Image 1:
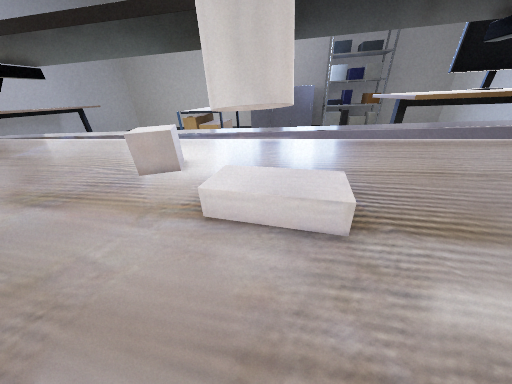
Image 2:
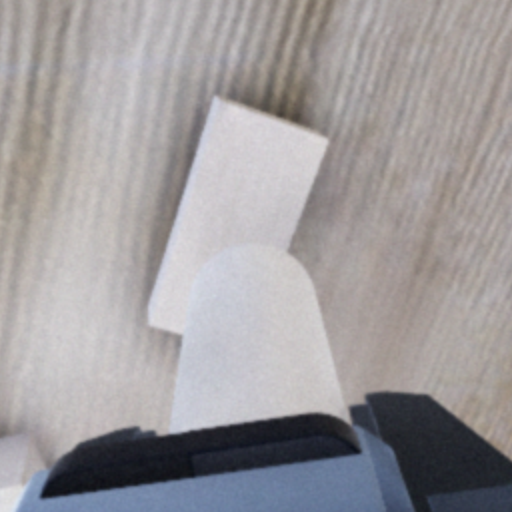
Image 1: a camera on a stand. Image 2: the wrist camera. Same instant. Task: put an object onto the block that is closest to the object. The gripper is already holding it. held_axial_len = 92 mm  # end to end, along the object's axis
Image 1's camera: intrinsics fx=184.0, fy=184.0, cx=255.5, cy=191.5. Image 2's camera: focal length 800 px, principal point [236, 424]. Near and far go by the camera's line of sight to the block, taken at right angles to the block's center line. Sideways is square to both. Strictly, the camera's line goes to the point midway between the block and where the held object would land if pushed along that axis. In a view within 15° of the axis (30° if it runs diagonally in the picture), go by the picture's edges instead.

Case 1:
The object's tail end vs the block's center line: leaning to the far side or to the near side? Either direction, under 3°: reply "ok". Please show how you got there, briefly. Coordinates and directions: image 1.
Leading end at [252, 108]
20 mm back along its center line: [247, 40]
If it were straight, that would be at [248, 38]
The difference has a component of 1.9 px to the far side
At about 0.87 px/mm, that's 1.9 / 0.87 = 2.2 mm
Its tail end leans asin(2.2 / 20) = 6° that way, so its leading end points to the near side
Answer: far side
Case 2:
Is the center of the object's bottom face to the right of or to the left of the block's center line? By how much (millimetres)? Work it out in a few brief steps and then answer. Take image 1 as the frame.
Leading end at [252, 108], block at [274, 178]
Gap along the axis ≈ 28.9 mm
Pushed straight on, it lands at [255, 180]
Its miss has a component of 19.4 px left
Scale that way ≈ 2.28 px/mm
Offset = 19.4 / 2.28 = 8.5 mm
Answer: 8.5 mm left
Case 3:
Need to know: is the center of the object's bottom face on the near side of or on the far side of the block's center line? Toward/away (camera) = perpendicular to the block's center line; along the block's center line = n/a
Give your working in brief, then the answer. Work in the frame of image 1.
Image 1: leading end at [252, 108], block at [274, 178]
Image 2: leading end at [252, 305], block at [235, 236]
Let g be the gap along the axis, d the offset away from image 1's camera, and s the offset to the right in image 1
s ≈ -8.5 mm
In image 1 it looks 25.6 mm out along the axis: 0.92 g + 0.4 d + 0.02 s = 25.6
In image 2 it looks -2.7 mm across the axis (right is positive): -0.88 d + 0.48 s = -2.7
Solving: g = 28.7 mm, d = -1.6 mm
Answer: near side
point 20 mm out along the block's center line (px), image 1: [275, 131]
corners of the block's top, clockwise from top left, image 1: [196, 187], [225, 164], [344, 170], [357, 202]
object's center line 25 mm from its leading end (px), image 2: [254, 347]
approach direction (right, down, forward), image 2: [-0.11, -0.47, 0.88]
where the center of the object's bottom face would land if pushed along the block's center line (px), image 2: [238, 269]
